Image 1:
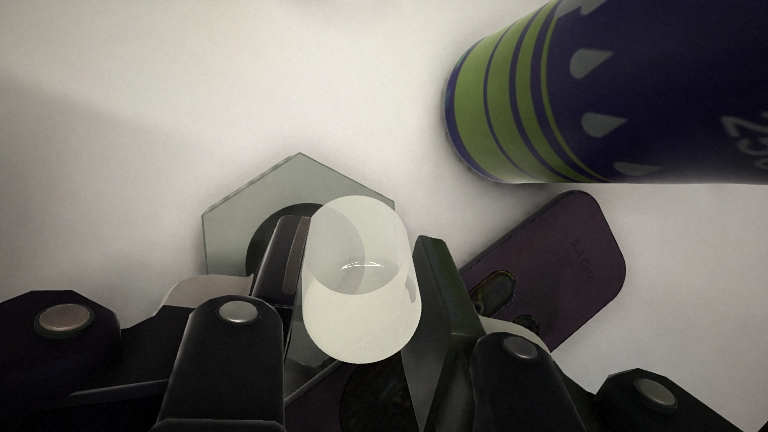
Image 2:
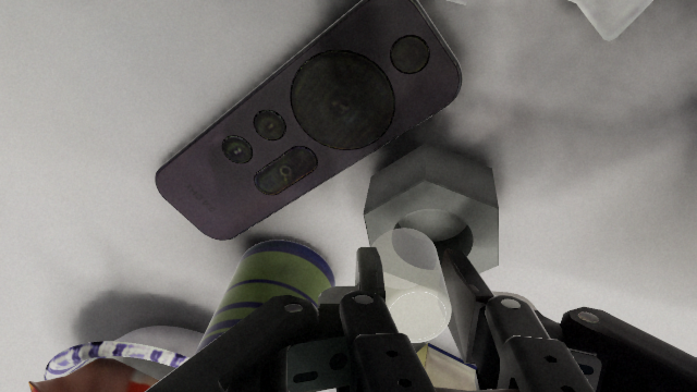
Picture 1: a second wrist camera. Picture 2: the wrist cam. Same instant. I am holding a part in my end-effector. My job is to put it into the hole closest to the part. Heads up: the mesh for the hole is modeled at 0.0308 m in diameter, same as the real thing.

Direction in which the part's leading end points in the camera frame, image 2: [-0.03, -0.38, 0.93]
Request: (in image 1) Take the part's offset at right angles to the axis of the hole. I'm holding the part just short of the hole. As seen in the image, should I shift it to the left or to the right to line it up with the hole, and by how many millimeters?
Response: To the left, 11.1 mm
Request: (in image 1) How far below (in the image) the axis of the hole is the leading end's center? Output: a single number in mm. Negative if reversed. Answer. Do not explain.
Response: -4.5
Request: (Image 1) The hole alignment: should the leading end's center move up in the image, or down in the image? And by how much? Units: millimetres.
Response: 4.5 mm down
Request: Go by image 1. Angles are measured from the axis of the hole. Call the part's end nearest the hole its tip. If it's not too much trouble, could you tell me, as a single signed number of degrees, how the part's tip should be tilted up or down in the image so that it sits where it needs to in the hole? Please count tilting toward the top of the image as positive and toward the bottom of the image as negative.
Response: -12.4°
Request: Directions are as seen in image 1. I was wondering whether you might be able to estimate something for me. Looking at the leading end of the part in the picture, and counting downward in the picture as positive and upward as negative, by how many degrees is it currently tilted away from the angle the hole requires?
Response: -12.4°
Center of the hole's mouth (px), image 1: [307, 262]
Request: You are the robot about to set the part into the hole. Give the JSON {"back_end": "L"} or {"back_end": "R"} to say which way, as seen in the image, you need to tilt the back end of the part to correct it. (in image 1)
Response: {"back_end": "R"}
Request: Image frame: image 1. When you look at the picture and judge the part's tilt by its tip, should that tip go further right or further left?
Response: The tip should go further left.
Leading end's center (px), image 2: [402, 259]
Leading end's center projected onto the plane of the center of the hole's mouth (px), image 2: [403, 249]
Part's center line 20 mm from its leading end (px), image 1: [359, 278]
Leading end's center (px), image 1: [355, 246]
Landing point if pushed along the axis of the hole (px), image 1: [349, 243]
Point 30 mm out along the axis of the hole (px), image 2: [430, 300]
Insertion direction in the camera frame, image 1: [-0.31, -0.07, 0.95]
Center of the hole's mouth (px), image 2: [431, 240]
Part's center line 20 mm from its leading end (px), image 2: [410, 288]
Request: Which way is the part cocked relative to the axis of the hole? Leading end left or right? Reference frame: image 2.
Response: Left
